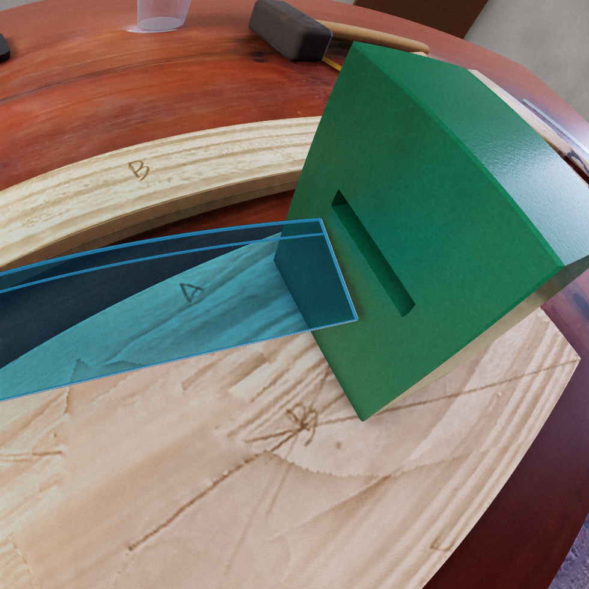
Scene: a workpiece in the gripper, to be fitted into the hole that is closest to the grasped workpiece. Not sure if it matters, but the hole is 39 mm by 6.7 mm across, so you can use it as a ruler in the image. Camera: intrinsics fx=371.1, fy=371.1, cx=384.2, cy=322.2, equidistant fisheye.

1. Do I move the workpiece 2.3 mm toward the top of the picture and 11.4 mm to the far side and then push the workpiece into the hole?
No. That move goes the wrong way. Tilt the workpiece's tail end 5.9 deg toward the bottom of the picture and 5.7 deg to the near side, pivoting on its leading end. Twist it 5.9 deg counterclockwise, as seen from its tail end. Move the workpiece 2.3 mm toward the top of the picture and 11.4 mm to the near side. Then slide it straight in.

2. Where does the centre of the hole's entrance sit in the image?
(369, 249)

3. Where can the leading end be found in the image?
(339, 265)

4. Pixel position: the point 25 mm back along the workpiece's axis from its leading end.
(250, 279)

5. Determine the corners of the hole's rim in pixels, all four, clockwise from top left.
(338, 188), (416, 304), (403, 318), (330, 205)

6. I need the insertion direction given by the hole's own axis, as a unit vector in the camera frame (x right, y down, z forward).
[0.76, -0.30, 0.58]

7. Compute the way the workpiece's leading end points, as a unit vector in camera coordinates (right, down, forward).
[0.84, -0.19, 0.51]

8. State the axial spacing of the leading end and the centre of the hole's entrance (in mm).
2.8

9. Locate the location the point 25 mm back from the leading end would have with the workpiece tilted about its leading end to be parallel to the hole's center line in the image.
(255, 288)

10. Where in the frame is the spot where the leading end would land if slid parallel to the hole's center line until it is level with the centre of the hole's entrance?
(347, 263)
